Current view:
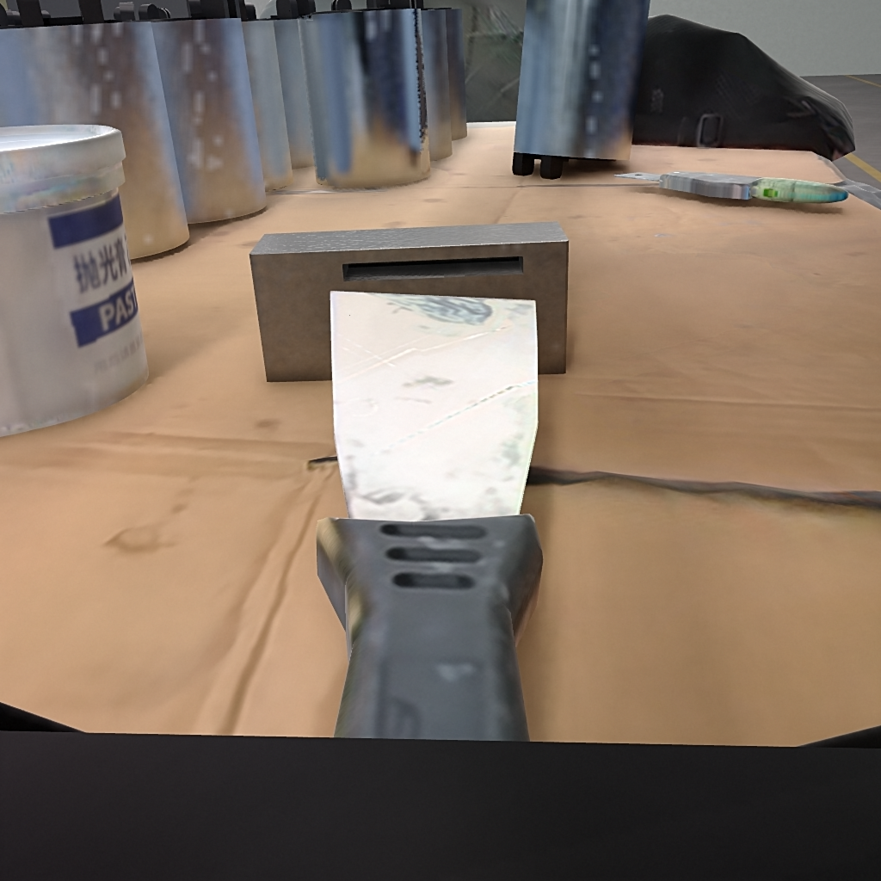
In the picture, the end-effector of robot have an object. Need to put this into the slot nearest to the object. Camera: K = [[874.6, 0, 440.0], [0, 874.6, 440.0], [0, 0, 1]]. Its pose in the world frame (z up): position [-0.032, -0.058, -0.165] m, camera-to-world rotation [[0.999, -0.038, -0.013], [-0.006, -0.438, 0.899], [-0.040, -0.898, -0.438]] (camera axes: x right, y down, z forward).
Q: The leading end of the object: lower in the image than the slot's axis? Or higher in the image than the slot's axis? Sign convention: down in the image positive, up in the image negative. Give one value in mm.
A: -6.9
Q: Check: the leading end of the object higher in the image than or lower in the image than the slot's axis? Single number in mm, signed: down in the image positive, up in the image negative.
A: -6.9
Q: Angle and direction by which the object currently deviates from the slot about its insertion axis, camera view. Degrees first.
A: 5.2° clockwise
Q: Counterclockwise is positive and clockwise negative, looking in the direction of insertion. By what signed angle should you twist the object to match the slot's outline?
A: +5.2°
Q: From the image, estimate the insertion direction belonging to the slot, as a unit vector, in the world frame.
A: [0.00, 1.00, 0.00]
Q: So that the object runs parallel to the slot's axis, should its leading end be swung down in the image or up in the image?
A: Down
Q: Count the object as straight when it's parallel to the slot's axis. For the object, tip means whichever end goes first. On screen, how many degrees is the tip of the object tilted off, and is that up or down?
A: 6.4°, up
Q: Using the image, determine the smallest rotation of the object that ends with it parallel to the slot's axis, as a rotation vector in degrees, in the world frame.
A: [-6, 0, 0]
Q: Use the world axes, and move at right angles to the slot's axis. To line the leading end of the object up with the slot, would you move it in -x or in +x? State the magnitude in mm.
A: 0.5 mm -x
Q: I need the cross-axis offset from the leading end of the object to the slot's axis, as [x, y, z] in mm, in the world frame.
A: [-0.5, 0.0, -6.9]
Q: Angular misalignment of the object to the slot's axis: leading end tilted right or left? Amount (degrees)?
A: 0.2° right
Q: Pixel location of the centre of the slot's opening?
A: (432, 268)
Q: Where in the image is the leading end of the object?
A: (433, 297)
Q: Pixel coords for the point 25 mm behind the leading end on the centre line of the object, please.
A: (432, 342)
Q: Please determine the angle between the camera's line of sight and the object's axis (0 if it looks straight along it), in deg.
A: 23.1
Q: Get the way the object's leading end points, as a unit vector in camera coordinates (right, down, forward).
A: [0.00, -0.54, 0.84]
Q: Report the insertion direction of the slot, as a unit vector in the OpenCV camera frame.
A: [-0.01, -0.44, 0.90]
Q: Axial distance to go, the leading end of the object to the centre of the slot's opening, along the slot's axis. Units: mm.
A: Hard to tell when looking along the axis: probably 38 to 66 mm. A side view would settle it.
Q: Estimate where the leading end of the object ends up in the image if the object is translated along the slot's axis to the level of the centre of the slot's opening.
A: (433, 246)
